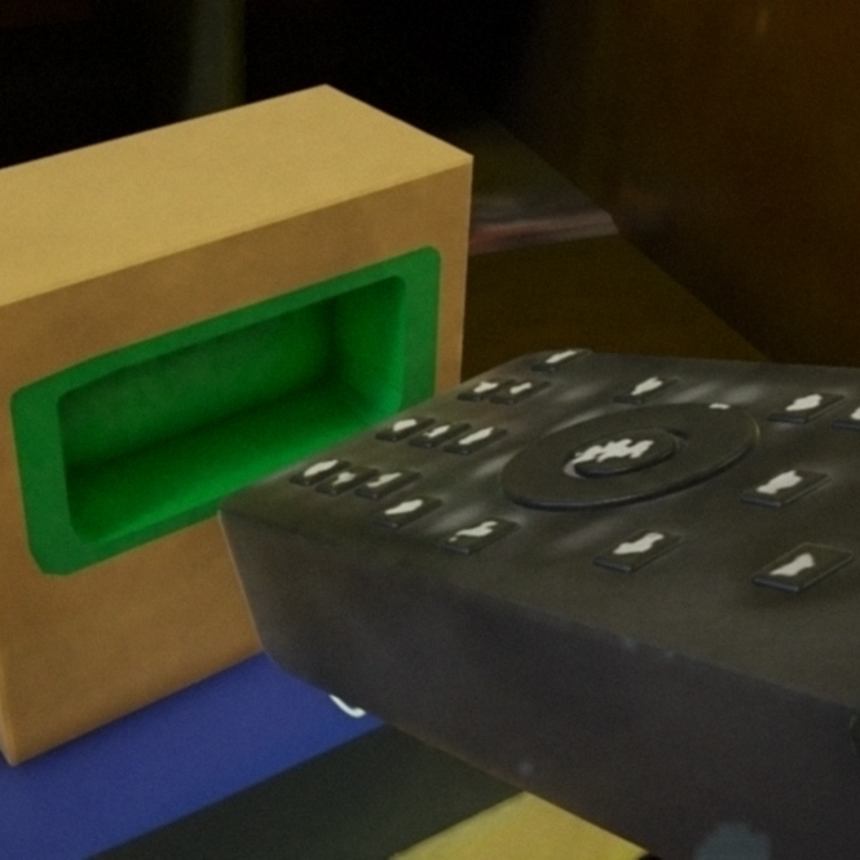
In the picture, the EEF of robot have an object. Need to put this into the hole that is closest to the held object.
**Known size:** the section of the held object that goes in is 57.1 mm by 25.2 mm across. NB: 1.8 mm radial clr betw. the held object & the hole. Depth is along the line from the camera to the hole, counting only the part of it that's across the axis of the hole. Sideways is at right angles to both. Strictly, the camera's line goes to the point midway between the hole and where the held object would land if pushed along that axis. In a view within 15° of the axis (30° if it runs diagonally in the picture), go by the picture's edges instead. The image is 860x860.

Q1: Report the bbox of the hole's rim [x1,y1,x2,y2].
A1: [54, 271, 406, 554]

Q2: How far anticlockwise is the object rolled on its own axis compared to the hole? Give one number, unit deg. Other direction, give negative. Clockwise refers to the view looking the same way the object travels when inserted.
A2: 4

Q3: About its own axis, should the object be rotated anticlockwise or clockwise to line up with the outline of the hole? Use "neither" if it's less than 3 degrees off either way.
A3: Clockwise

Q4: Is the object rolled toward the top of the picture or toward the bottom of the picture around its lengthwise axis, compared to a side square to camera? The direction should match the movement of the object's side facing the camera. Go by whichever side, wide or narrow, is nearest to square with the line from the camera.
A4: Down

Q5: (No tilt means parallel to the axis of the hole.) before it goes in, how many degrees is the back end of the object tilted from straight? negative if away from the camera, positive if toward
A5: +19°

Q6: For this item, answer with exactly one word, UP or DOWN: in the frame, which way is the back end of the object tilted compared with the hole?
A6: UP

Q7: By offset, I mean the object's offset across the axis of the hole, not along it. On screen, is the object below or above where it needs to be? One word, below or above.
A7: above

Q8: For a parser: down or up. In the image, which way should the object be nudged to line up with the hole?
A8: down

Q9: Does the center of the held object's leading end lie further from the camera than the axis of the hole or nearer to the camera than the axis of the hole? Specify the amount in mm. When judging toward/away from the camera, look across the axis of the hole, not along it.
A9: Further, 3.6 mm

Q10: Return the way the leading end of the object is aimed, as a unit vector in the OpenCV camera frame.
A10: [-0.45, -0.05, 0.89]

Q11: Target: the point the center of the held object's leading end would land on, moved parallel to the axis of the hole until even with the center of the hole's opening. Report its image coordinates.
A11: [275, 398]

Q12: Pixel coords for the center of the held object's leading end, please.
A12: [399, 497]

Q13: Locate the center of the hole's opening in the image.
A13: [244, 409]

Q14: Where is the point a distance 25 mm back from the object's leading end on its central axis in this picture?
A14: [515, 525]

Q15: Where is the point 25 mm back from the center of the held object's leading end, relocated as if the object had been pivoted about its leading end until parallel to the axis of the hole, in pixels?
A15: [523, 597]
